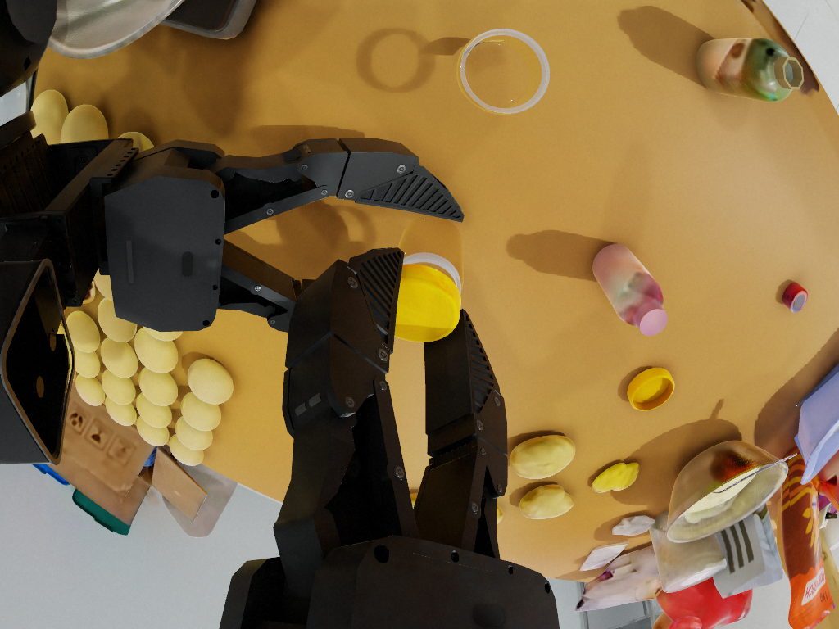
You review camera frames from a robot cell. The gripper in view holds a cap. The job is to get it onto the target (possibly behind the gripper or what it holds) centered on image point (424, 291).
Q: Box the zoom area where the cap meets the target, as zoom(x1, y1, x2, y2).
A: zoom(360, 190, 530, 360)
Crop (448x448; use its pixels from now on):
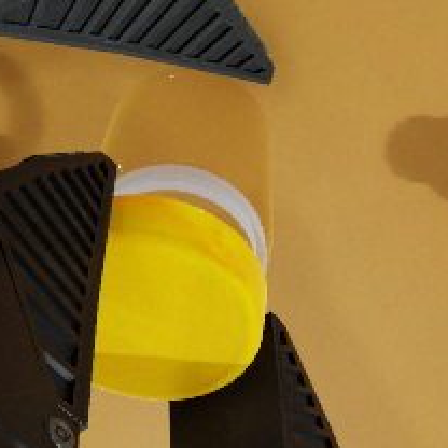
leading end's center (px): (150, 281)
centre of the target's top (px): (169, 267)
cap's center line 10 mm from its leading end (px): (141, 319)
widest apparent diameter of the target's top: 194 px
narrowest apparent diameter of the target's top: 165 px
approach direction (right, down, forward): [0.09, -0.55, 0.83]
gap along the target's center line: 9 mm
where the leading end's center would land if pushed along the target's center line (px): (155, 257)
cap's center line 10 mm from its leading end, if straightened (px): (145, 309)

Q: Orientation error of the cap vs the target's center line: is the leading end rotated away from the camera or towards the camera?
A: towards

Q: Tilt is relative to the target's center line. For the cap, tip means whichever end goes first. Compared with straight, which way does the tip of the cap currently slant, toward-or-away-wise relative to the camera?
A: Toward the camera

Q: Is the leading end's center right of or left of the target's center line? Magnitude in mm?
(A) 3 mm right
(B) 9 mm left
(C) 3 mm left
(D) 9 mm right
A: C

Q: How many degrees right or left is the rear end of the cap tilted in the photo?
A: 2° left.

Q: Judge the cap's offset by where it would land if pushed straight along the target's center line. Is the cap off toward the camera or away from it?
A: toward

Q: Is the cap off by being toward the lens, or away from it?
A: Toward the lens, 2 mm.
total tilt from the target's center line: 14°
